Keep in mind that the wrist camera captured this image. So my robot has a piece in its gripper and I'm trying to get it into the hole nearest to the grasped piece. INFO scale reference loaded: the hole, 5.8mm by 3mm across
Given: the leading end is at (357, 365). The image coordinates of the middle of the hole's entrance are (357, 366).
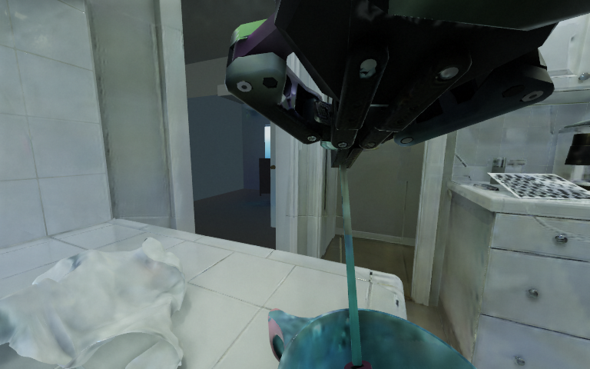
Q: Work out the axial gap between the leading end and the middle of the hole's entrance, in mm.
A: 1

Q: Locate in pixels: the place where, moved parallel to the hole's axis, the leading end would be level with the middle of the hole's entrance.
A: (357, 366)

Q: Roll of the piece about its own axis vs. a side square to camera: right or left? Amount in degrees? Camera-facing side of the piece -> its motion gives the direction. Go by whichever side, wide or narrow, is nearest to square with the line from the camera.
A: Unclear from this view: somewhere between 9° right and 58° right. I'd look again from closer, or from another side.

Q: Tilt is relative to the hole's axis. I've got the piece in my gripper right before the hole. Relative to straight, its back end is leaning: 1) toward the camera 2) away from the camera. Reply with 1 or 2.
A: 2

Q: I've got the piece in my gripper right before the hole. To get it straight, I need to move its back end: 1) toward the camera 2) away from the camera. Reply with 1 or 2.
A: 1

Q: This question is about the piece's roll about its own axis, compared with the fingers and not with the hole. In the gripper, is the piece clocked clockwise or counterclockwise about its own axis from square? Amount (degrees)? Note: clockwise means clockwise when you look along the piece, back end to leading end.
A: Unclear from this view: probably between 15° clockwise and 34° counterclockwise. I'd look again from closer, or from another side.

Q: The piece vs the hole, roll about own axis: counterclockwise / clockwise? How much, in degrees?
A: Can't tell exactly from this view: somewhere between 23° clockwise and 26° counterclockwise. I'd look again from closer, or from another side.

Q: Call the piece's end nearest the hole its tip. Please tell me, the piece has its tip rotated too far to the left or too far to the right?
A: Too far to the left.
